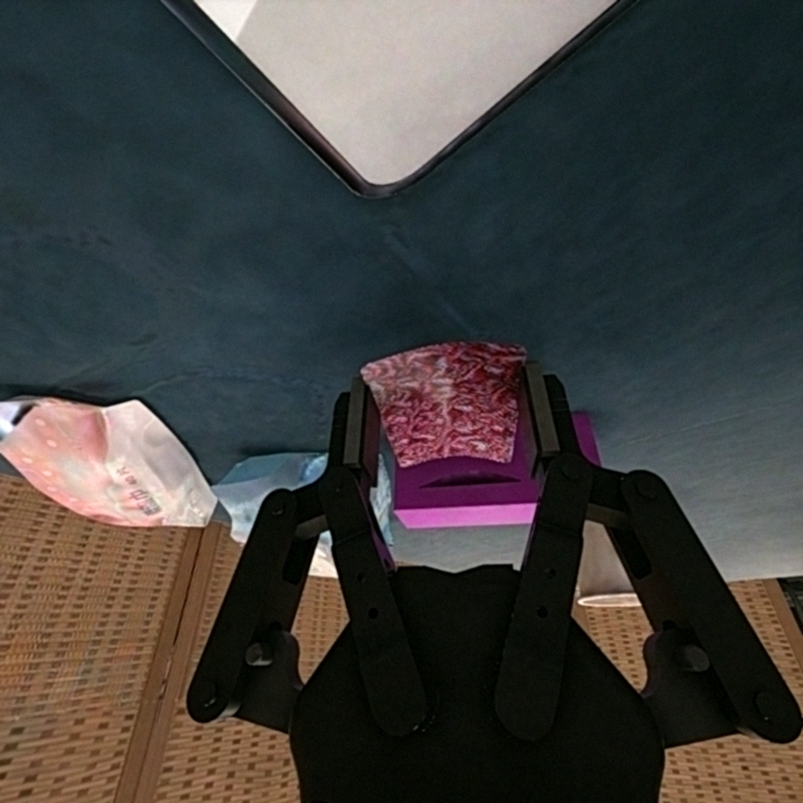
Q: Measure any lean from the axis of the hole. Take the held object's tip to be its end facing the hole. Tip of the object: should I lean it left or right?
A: Right.

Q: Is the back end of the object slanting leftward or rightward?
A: It slants rightward.

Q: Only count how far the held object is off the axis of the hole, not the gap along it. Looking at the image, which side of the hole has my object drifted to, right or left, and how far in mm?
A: Left, 5 mm

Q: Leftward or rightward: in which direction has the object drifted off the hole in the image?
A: Leftward

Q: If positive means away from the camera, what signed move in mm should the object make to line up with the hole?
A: +1 mm

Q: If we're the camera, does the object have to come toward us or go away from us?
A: away from us

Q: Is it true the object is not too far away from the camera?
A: Yes
